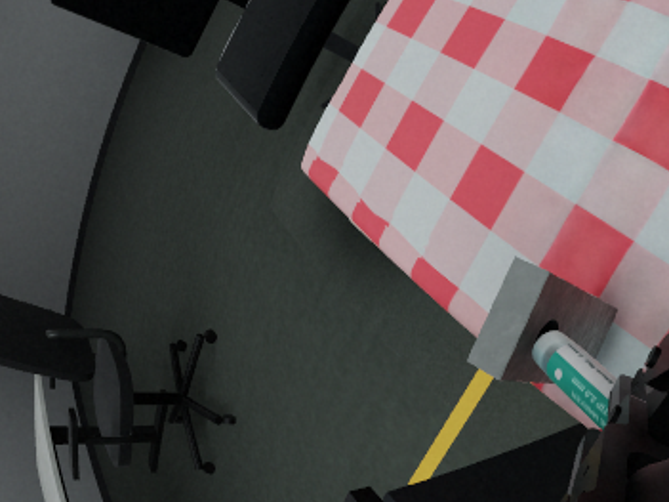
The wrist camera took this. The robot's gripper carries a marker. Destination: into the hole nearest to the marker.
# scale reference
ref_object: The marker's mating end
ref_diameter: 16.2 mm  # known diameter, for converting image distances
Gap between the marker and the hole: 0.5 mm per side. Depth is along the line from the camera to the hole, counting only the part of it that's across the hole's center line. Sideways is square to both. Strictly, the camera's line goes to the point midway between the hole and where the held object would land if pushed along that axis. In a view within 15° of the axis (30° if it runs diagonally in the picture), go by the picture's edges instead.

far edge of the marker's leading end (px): (558, 353)
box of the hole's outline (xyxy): [533, 319, 558, 357]
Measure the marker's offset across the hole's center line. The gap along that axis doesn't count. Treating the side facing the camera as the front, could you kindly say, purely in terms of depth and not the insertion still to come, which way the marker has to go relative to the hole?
Toward the back
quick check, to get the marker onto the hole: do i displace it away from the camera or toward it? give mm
away from the camera, 7.7 mm
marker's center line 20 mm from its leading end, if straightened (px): (591, 368)
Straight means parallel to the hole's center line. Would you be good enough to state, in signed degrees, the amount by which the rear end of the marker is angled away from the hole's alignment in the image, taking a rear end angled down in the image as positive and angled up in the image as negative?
+12°
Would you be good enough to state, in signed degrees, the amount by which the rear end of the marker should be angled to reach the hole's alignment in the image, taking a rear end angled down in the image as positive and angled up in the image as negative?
-12°
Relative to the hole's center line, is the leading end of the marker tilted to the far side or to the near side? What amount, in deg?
19° to the far side
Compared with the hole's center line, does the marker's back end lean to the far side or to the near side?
near side
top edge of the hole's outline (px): (555, 320)
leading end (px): (547, 346)
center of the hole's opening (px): (546, 338)
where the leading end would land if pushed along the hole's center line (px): (536, 340)
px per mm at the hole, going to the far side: 1.0
